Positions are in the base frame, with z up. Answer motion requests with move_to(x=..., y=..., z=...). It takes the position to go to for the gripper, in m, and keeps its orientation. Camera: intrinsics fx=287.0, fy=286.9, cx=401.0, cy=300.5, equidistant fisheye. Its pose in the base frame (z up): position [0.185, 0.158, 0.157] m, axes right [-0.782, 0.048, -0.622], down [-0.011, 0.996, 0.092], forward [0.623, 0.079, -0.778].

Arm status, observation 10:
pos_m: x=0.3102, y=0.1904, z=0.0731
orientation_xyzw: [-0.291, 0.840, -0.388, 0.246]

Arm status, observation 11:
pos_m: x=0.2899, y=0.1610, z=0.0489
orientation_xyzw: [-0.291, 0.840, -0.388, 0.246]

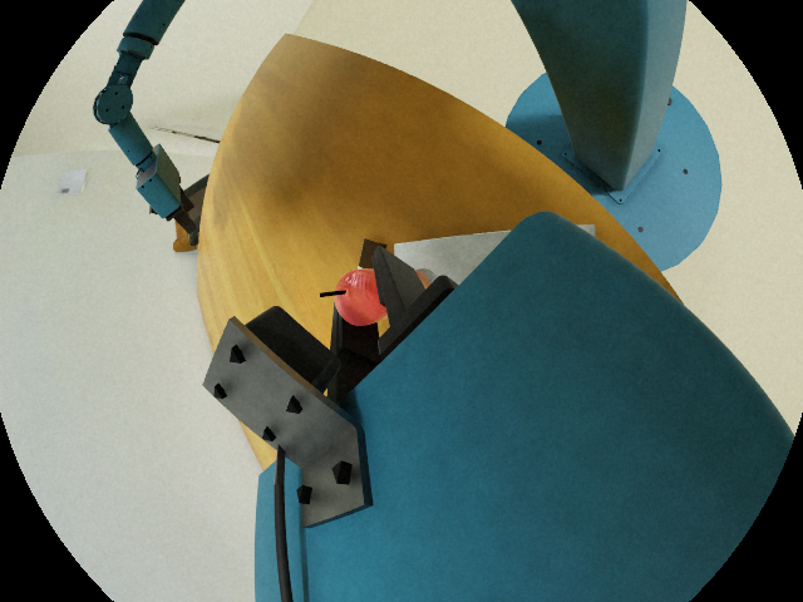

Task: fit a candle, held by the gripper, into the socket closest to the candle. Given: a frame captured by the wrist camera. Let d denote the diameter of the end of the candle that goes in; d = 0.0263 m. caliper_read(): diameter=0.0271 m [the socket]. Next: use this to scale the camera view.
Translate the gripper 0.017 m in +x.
move_to(x=0.3069, y=0.1610, z=0.0489)
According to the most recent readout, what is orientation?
[-0.291, 0.840, -0.388, 0.246]
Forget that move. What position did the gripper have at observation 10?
x=0.3102, y=0.1904, z=0.0731
